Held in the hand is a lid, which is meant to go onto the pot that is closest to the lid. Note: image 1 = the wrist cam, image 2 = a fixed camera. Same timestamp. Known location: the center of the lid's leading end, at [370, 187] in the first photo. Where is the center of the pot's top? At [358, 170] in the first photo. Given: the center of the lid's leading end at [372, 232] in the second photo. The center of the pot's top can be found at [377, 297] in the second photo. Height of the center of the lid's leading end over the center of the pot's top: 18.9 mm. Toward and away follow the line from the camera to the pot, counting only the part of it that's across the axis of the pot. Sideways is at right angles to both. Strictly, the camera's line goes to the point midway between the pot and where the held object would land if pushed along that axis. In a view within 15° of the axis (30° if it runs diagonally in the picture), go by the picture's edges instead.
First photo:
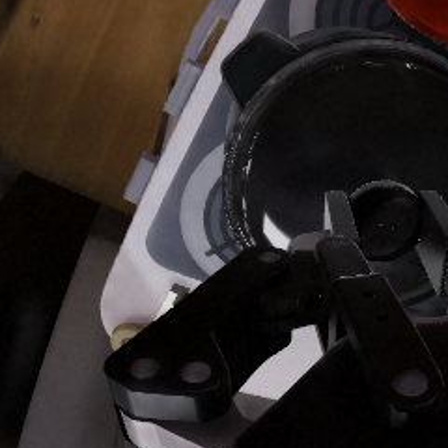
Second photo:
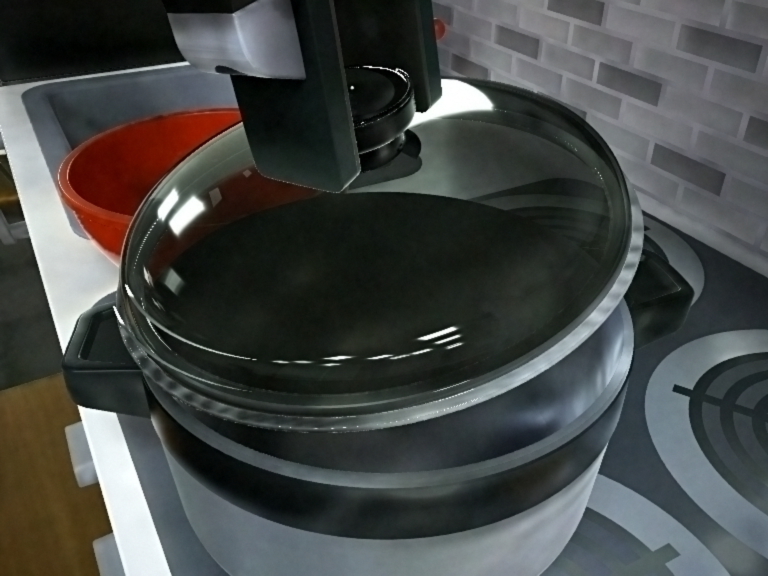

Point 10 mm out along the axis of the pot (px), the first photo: [365, 180]
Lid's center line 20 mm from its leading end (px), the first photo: [377, 207]
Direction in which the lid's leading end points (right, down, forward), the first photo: [0.00, -0.26, 0.97]
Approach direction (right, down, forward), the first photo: [-0.18, -0.34, 0.92]
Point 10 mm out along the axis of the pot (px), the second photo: [377, 264]
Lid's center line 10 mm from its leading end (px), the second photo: [364, 197]
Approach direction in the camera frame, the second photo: [0.00, 0.84, 0.55]
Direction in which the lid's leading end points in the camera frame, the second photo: [0.17, 0.76, 0.63]
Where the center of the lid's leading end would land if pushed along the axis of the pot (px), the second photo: [372, 298]
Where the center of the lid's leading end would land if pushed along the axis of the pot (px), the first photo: [357, 169]
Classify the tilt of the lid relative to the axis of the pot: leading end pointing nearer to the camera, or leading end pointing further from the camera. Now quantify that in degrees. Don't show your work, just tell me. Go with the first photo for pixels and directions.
10 degrees further
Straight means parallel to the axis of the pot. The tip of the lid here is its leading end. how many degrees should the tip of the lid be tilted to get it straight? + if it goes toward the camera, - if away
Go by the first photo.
+10°
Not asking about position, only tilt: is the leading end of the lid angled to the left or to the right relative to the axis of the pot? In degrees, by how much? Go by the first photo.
6 degrees right
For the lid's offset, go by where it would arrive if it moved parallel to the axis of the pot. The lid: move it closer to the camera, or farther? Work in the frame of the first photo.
Farther
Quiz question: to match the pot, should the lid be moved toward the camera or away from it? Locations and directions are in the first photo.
Away from it
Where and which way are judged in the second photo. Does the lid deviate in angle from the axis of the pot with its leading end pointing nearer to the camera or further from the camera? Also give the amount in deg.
6 degrees further
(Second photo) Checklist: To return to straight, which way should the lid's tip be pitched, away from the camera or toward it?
The tip should be pitched 6° toward the camera.
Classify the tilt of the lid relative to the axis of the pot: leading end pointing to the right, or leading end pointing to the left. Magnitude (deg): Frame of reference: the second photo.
10 degrees right
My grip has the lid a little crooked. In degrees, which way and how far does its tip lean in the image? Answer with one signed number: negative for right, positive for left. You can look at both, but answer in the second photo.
-10°
